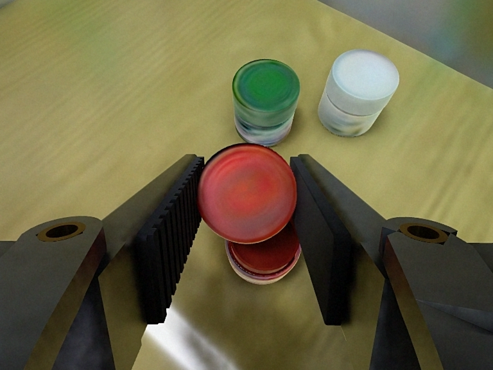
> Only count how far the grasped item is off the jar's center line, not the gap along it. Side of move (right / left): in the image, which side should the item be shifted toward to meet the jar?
Right
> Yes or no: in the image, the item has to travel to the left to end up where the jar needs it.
No
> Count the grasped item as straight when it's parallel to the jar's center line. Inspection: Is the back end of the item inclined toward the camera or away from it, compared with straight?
The back end is inclined 13° toward the camera.
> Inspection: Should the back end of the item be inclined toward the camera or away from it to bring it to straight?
The back end should be inclined 13° away from the camera.
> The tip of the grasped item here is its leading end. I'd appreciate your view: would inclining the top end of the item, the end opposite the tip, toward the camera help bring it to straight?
No
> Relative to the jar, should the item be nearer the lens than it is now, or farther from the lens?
Nearer
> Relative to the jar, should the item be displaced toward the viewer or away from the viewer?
Toward the viewer
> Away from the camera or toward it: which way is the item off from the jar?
away
